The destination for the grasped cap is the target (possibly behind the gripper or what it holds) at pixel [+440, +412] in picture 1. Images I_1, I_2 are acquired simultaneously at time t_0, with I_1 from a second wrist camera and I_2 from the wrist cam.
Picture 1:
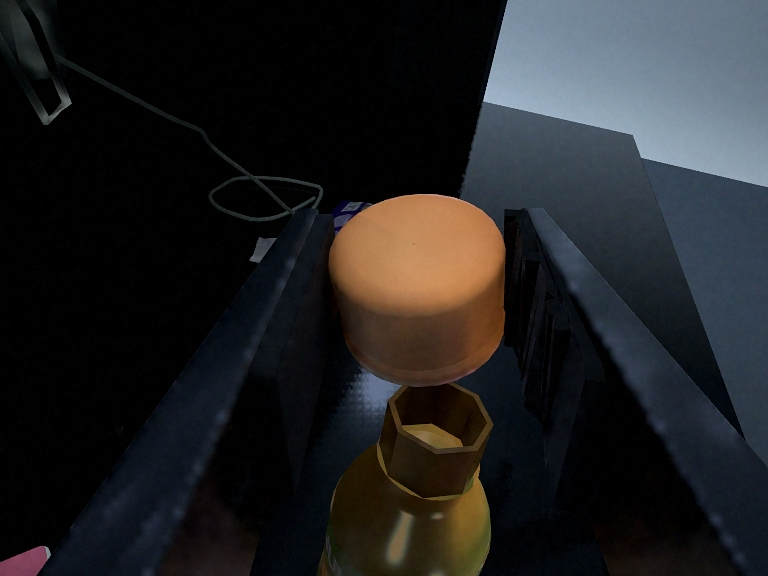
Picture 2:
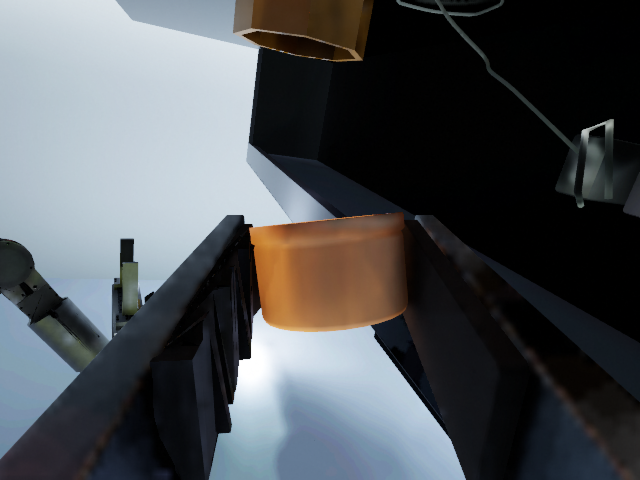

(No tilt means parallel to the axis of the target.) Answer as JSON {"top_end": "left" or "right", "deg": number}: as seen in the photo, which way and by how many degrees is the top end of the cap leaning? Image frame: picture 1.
{"top_end": "left", "deg": 12}

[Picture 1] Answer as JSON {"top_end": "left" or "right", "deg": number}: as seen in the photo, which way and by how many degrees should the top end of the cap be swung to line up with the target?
{"top_end": "right", "deg": 12}

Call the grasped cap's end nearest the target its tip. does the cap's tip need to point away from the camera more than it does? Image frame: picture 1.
no

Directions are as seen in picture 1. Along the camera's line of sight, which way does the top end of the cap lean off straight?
Toward the camera

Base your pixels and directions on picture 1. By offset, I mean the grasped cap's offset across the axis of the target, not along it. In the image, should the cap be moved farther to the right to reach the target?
Yes

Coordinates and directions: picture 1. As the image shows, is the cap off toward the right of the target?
No

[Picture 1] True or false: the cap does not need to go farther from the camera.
False

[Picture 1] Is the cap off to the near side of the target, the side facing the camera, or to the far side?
near
